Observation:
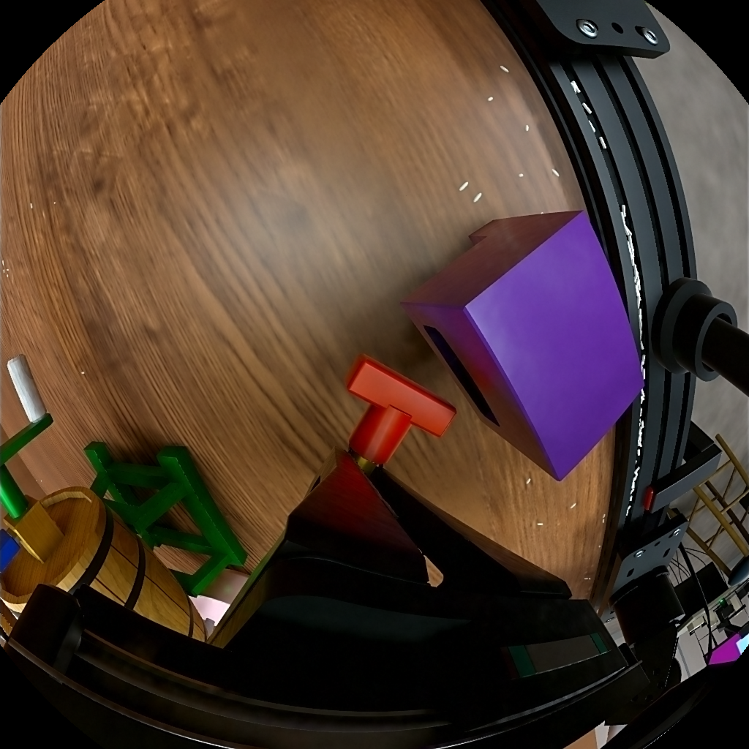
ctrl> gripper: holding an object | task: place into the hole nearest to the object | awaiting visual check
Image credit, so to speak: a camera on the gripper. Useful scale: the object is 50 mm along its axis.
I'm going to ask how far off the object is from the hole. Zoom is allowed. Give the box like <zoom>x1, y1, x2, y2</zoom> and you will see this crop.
<zoom>290, 240, 590, 540</zoom>
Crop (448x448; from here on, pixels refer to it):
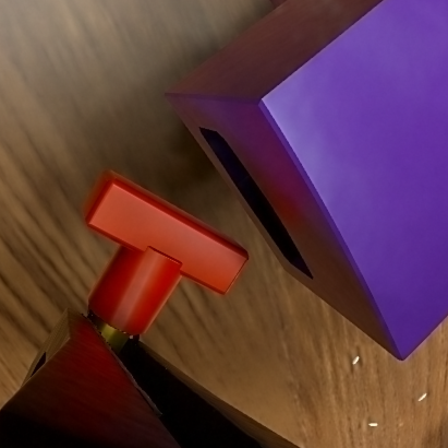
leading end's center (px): [180, 211]
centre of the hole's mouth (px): [259, 205]
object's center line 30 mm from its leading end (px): [113, 319]
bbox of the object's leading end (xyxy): [104, 165, 254, 256]
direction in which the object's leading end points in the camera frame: [0.51, -0.85, -0.14]
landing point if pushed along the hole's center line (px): [224, 175]
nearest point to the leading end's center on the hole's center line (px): [211, 245]
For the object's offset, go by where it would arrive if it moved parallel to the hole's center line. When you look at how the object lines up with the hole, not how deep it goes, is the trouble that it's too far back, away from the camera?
Yes
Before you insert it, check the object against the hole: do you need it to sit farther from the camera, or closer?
Closer
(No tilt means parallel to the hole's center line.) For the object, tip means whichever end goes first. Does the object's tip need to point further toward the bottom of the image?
Yes
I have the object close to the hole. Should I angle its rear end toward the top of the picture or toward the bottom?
Top
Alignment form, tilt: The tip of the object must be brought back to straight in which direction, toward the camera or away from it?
The tip must be brought back 11° away from the camera.
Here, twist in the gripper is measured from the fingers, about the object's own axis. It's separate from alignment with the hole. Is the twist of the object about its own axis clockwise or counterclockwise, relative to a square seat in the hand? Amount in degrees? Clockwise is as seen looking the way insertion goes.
0°
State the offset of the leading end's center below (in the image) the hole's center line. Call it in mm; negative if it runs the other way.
-10
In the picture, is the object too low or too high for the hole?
It's too high in the picture.
